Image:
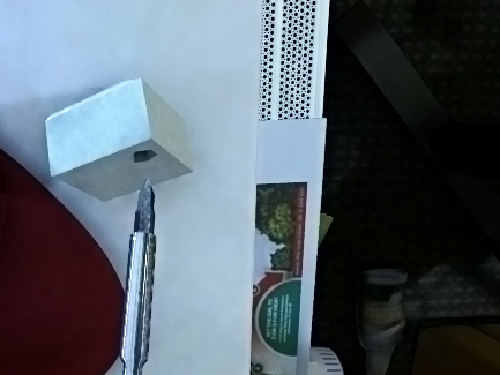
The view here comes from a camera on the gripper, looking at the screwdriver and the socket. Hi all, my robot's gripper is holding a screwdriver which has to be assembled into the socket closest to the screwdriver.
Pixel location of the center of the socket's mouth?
(142, 156)
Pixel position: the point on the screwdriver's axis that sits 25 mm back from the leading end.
(142, 246)
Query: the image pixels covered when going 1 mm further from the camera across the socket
1.2
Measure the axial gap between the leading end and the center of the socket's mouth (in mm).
10
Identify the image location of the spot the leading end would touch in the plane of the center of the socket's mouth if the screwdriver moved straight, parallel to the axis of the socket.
(143, 154)
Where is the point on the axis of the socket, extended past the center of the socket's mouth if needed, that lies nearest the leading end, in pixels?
(146, 181)
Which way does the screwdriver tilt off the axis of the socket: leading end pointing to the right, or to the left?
right
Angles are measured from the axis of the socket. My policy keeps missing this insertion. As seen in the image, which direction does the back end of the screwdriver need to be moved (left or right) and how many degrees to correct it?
Right, 12 degrees
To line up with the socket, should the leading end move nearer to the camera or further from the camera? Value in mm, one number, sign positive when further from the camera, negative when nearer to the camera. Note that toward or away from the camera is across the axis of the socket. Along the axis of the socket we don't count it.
1
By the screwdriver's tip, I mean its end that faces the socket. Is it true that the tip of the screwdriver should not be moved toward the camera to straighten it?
No
